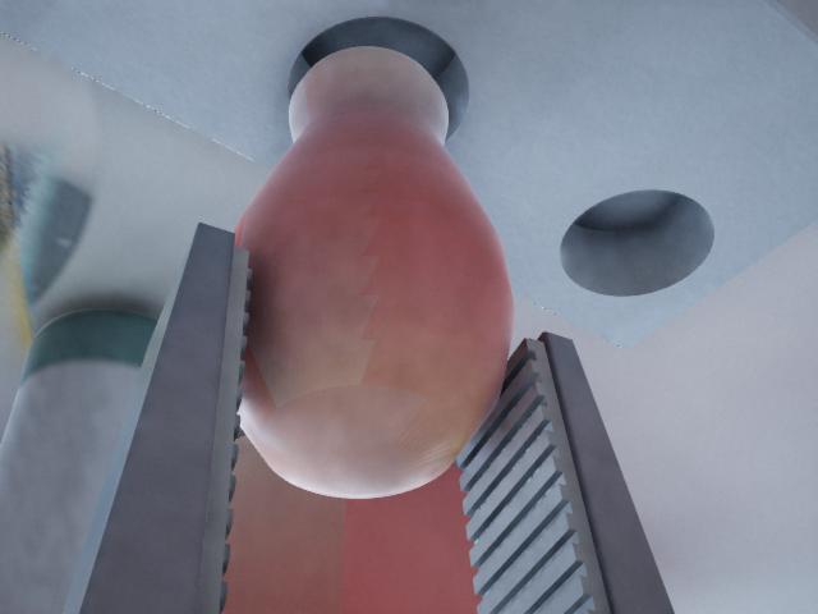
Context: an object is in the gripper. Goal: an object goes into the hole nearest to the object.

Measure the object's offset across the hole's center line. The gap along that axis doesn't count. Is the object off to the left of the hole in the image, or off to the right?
It's off to the left.

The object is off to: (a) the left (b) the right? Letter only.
a
